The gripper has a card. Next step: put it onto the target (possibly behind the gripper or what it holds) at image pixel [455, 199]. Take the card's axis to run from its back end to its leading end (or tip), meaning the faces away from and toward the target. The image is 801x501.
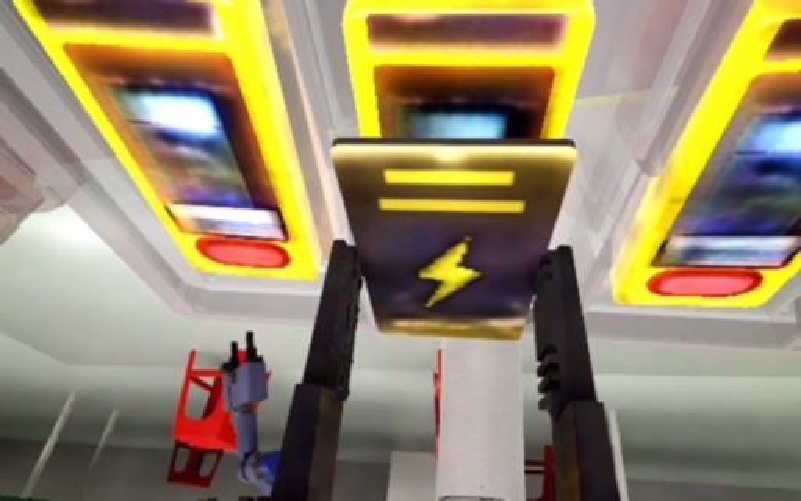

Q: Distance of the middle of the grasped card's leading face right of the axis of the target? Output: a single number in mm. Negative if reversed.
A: -1
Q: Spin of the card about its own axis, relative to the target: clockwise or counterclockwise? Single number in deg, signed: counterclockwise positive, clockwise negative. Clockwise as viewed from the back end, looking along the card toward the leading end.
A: 1
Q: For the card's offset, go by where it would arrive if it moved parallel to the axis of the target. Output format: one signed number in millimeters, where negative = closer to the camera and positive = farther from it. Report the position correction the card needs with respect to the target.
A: 14
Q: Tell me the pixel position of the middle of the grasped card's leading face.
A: [449, 262]
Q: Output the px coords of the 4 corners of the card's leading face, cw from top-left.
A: [329, 137], [578, 138], [519, 335], [379, 328]
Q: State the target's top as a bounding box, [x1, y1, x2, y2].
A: [337, 8, 601, 298]
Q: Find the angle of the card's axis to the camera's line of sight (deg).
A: 57
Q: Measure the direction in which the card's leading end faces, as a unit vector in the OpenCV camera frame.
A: [0.09, -0.83, 0.56]
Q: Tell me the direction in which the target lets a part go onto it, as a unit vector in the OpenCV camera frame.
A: [0.10, -0.82, 0.56]
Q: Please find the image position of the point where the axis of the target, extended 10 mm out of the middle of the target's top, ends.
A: [454, 223]
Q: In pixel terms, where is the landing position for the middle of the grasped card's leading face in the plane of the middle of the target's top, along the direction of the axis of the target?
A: [453, 169]
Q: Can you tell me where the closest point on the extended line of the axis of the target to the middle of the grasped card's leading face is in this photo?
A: [451, 288]
